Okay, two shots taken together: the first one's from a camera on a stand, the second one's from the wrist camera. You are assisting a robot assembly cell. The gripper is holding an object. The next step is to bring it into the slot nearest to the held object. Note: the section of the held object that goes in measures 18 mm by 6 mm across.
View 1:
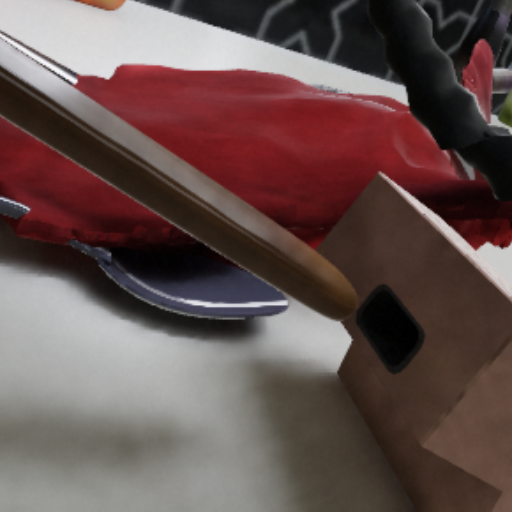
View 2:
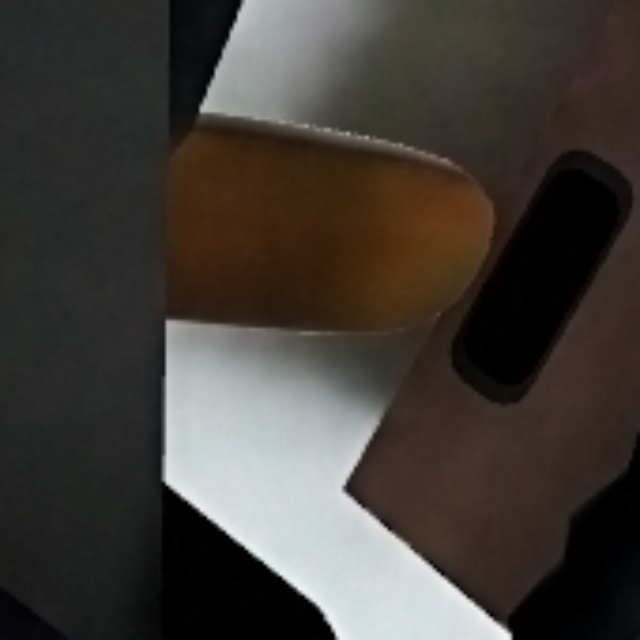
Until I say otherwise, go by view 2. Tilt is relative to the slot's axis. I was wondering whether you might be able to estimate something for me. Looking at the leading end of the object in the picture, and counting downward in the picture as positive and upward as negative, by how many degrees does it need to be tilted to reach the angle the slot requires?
+5°

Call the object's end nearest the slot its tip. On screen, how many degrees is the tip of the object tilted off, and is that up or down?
5°, up

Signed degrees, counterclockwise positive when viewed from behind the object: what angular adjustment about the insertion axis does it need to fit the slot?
+5

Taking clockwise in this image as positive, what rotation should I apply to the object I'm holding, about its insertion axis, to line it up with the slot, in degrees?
-5°

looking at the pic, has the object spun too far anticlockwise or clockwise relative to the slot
clockwise
